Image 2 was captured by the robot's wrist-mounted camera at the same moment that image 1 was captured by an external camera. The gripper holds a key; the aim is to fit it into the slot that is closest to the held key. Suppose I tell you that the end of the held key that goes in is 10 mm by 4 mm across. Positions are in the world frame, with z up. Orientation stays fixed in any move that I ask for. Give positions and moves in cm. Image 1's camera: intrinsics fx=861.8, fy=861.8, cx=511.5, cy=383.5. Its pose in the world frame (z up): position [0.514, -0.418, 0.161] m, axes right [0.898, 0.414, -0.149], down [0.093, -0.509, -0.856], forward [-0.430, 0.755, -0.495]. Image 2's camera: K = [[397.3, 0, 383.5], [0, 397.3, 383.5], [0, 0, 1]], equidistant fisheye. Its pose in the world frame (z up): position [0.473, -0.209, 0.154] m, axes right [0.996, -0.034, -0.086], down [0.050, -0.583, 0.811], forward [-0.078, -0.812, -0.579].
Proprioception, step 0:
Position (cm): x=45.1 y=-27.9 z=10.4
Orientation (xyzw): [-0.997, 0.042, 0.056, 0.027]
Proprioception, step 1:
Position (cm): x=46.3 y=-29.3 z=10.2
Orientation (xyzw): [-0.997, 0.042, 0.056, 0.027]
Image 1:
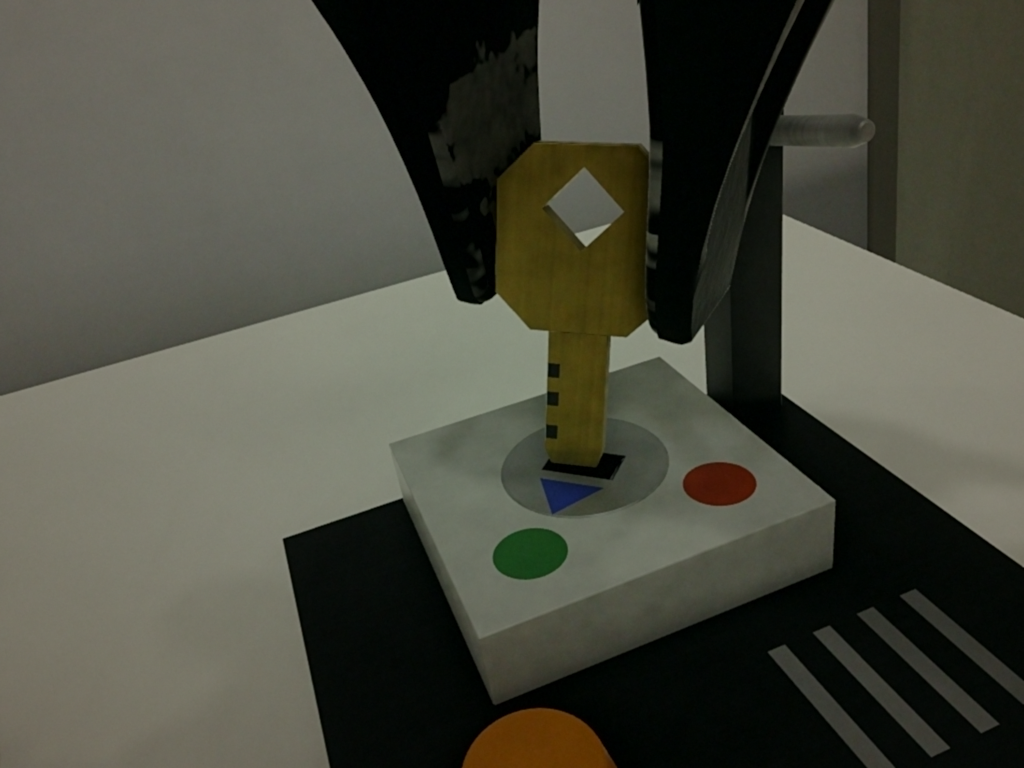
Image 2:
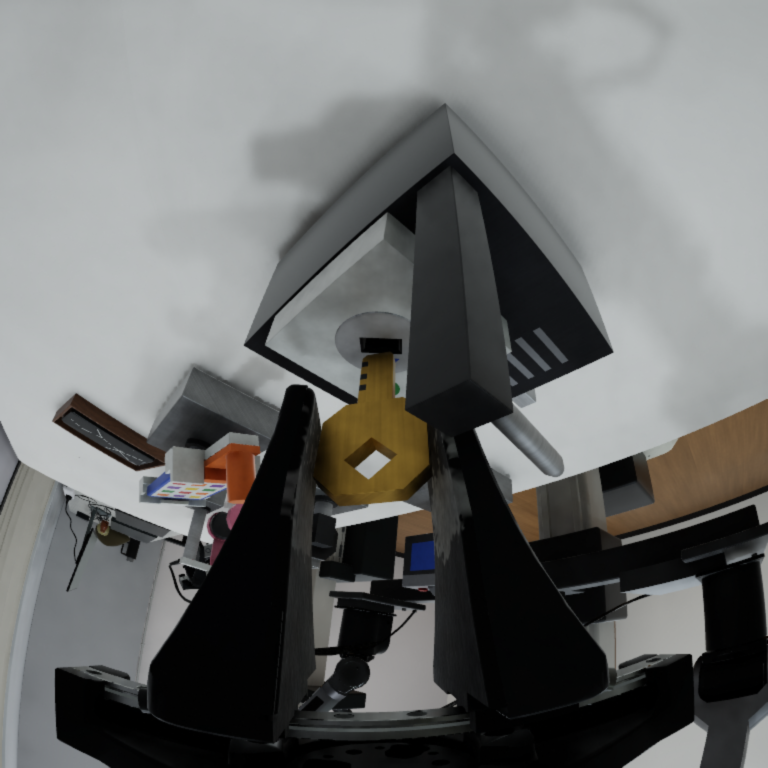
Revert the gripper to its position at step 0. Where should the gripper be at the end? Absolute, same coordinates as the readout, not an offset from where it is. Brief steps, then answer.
Now at x=46.3 y=-29.3 z=10.2
Move by x=-1.2 y=1.4 z=0.2
x: 46.3 - 1.2 = 45.1
y: -29.3 + 1.4 = -27.9
z: 10.2 + 0.2 = 10.4
=> x=45.1 y=-27.9 z=10.4
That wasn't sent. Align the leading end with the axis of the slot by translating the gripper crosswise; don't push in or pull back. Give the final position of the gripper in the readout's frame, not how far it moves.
x=46.4 y=-29.0 z=10.2
